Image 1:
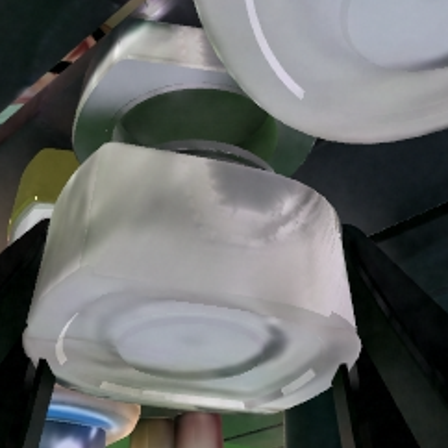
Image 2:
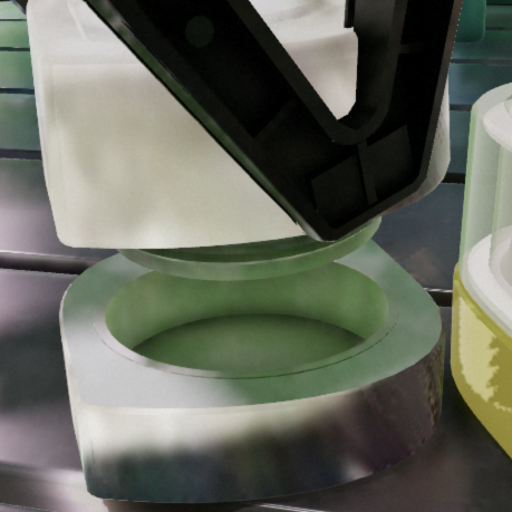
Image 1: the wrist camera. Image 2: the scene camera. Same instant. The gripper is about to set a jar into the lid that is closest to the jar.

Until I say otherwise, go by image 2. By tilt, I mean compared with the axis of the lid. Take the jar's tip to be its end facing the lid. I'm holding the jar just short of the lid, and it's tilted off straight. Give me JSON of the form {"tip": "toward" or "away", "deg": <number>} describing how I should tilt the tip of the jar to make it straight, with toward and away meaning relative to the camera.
{"tip": "toward", "deg": 5}
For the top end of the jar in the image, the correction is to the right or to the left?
right
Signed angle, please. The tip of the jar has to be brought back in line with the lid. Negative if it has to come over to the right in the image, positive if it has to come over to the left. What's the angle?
2°
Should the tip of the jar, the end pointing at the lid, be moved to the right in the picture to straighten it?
No
